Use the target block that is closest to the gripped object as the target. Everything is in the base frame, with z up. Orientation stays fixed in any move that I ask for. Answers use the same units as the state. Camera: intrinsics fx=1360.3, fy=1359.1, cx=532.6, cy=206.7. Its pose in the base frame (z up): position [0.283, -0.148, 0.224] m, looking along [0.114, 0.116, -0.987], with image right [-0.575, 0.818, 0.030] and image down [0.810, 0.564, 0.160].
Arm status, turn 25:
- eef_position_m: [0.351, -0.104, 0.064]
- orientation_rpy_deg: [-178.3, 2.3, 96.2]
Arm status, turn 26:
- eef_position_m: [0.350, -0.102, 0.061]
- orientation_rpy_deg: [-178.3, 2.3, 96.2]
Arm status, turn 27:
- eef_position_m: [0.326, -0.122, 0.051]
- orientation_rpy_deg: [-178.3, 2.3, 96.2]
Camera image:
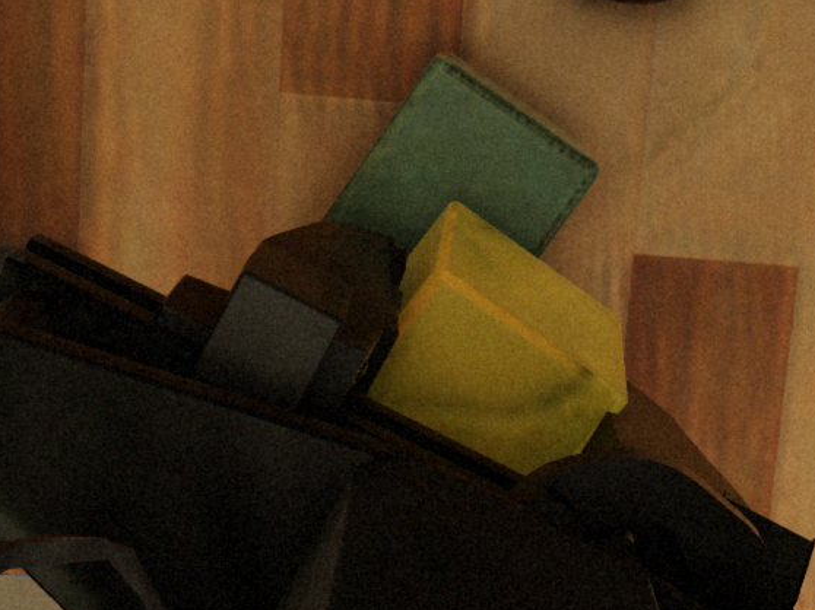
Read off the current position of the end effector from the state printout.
[0.326, -0.122, 0.051]

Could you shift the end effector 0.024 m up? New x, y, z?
[0.326, -0.122, 0.075]

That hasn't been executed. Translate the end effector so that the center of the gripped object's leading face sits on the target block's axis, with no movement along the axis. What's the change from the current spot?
[0.002, -0.012, 0.000]
